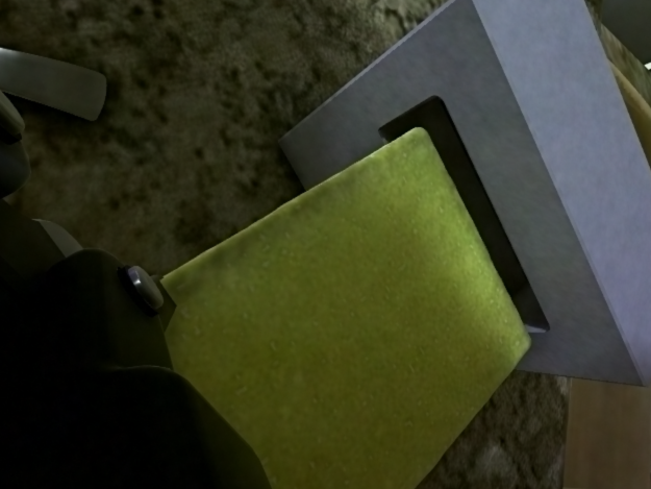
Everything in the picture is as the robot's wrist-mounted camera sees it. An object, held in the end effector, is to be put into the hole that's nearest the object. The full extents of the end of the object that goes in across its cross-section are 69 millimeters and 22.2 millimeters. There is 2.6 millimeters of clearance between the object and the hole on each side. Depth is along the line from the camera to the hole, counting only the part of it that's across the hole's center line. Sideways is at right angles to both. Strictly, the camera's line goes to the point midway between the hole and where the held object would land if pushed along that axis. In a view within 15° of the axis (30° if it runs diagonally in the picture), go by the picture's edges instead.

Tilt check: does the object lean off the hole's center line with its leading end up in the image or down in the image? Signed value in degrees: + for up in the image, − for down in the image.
0

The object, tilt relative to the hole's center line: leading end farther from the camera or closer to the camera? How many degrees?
0 degrees

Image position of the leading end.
(456, 243)

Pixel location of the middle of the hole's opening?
(463, 228)

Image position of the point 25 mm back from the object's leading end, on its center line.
(400, 291)

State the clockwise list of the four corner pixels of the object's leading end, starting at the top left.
(377, 149), (426, 122), (538, 340), (480, 338)

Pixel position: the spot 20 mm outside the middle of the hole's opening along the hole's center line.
(420, 263)

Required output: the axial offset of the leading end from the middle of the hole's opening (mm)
5.7

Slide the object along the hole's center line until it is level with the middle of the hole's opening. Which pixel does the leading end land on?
(467, 233)

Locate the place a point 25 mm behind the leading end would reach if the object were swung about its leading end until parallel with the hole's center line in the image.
(400, 291)

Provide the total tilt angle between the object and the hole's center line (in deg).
0
